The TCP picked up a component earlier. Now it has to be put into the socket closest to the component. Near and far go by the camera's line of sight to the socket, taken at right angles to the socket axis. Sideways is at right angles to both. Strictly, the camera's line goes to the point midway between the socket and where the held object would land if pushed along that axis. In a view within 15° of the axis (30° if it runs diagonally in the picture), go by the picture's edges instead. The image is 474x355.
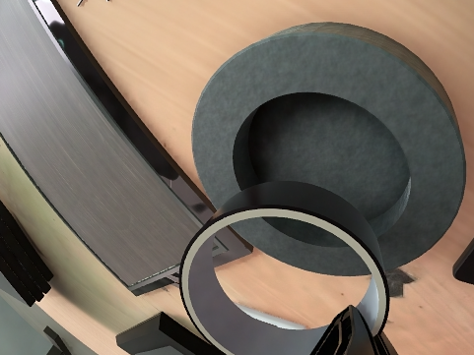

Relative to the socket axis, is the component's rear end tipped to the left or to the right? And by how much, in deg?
right, 4°

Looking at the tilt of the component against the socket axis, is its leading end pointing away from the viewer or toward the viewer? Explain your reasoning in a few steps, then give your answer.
If it were straight, the component would be seen about 53° from end-on
It's seen about 32° from end-on
Its rear end leans 53 - 32 = 21° toward the viewer, so its leading end points away from the viewer
=> away

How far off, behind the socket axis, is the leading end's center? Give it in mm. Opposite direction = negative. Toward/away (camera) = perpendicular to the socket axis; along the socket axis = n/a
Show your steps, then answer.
Leading end at [290, 268], socket at [316, 180]
Gap along the axis ≈ 27.2 mm
Pushed straight in, it lands at [306, 229]
Its miss has a component of 49.0 px away from the viewer
Scale that way ≈ 1.51 px/mm
Offset = 49.0 / 1.51 = 32.5 mm
=> 32.5
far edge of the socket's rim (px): [291, 237]
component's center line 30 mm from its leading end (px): [279, 306]
